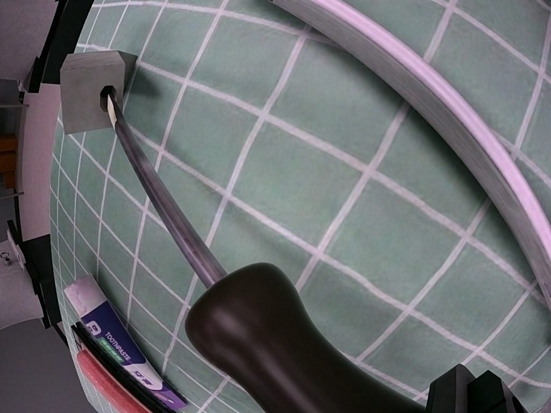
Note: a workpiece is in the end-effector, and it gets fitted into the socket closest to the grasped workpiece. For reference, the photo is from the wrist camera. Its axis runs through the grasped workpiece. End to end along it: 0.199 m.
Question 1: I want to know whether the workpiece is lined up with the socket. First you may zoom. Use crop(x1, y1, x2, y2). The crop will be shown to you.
crop(50, 60, 150, 160)
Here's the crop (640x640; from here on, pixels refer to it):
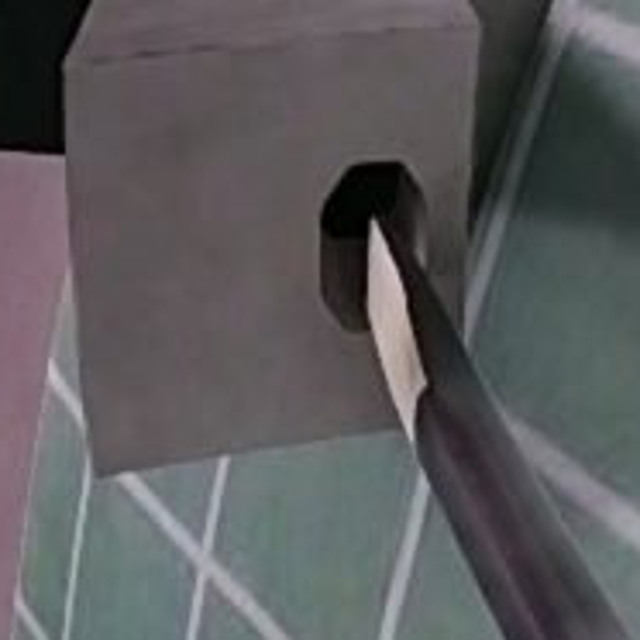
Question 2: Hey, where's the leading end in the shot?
(374,263)
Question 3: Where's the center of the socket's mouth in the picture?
(372,247)
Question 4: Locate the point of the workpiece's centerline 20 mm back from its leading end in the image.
(430,379)
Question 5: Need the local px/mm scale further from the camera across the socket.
12.5
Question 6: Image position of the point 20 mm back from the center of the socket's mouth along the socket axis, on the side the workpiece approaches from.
(397,346)
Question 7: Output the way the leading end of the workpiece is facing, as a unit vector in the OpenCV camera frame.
[-0.64, -0.65, 0.40]
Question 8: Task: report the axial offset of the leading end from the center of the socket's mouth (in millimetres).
2.9 mm
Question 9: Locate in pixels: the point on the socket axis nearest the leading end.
(375,260)
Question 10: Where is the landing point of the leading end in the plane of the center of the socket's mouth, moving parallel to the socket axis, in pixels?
(371,251)
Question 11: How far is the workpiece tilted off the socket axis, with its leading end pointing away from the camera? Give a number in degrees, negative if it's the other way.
-4
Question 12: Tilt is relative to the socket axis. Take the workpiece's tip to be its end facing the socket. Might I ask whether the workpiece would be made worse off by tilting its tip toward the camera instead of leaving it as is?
Yes
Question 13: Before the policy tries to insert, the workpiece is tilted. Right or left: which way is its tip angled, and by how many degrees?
Left, 5 degrees
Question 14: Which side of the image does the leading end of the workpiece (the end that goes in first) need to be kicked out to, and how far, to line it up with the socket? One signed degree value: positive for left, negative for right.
-5°
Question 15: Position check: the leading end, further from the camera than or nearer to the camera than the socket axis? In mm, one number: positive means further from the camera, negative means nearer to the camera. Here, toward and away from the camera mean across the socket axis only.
0.2
